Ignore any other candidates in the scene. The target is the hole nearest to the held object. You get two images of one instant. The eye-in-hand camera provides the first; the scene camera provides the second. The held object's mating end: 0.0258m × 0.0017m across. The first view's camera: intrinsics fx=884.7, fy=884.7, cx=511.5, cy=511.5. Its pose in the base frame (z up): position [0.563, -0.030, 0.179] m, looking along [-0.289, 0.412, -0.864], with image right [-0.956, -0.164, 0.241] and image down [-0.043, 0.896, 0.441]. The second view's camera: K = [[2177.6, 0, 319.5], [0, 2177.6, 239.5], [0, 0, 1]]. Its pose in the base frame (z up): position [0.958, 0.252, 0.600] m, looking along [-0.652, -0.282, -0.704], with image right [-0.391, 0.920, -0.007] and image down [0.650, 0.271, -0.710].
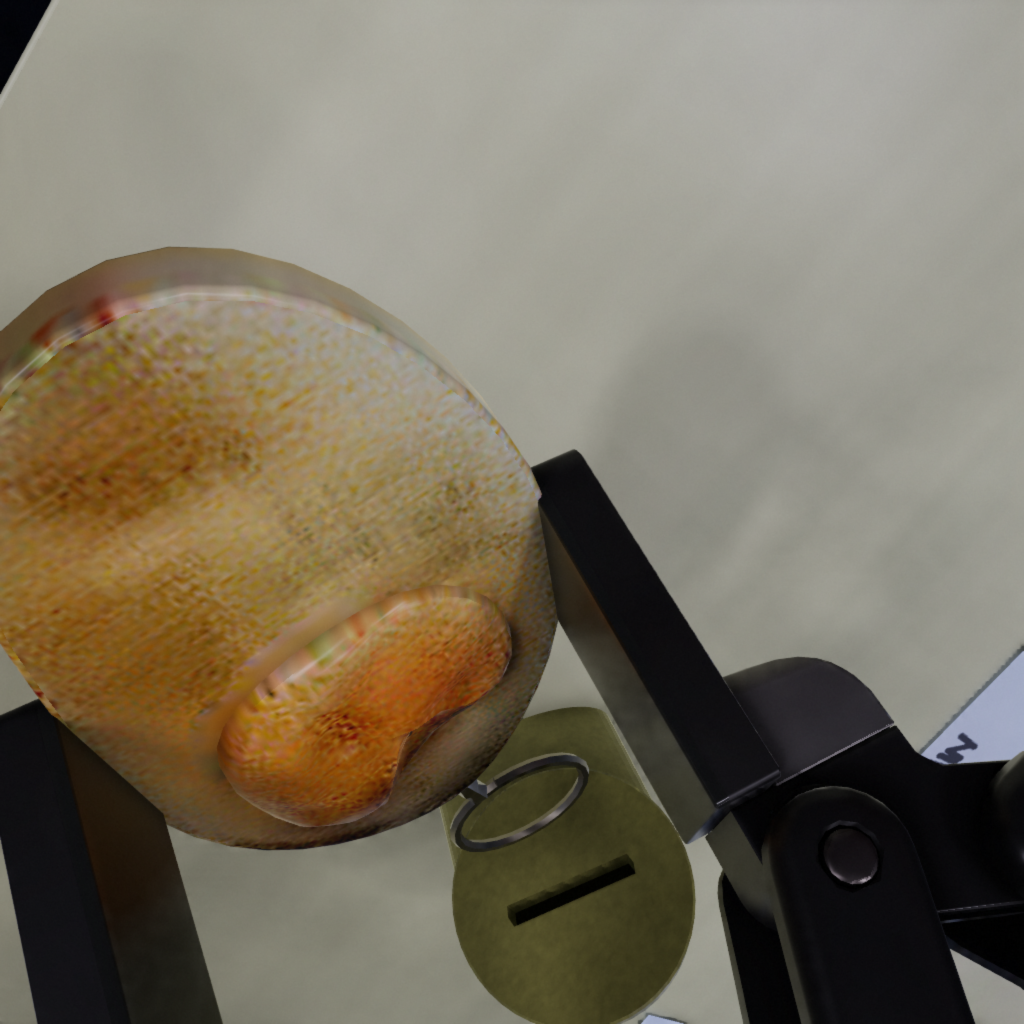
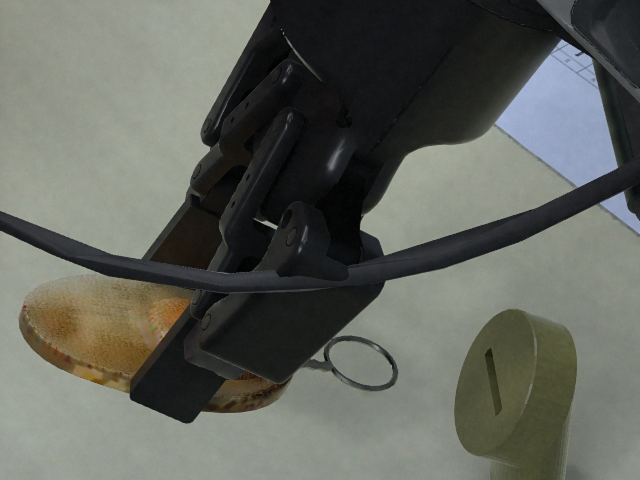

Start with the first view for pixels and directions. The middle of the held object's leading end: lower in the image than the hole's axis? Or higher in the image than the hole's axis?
Higher
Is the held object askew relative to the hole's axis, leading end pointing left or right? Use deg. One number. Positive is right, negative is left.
4
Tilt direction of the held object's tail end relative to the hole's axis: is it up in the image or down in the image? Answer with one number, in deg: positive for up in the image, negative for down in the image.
7
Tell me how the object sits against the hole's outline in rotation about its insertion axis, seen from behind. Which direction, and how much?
Counterclockwise, 6 degrees
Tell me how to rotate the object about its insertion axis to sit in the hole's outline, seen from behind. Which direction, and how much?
Clockwise, 6 degrees
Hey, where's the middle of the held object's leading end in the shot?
(535, 828)
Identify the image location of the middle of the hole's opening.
(571, 889)
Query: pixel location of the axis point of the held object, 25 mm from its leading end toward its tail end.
(505, 776)
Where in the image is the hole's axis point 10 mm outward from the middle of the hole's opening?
(566, 882)
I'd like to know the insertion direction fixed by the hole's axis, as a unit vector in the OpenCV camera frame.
[0.14, 0.50, 0.85]
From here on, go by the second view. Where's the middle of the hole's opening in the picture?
(493, 381)
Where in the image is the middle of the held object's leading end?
(397, 369)
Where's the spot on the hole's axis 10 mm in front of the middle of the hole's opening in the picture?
(467, 373)
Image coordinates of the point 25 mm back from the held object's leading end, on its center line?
(326, 357)
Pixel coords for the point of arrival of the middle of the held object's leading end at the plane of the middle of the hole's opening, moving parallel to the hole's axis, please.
(483, 395)
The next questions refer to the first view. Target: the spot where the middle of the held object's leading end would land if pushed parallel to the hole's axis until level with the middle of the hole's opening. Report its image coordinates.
(554, 859)
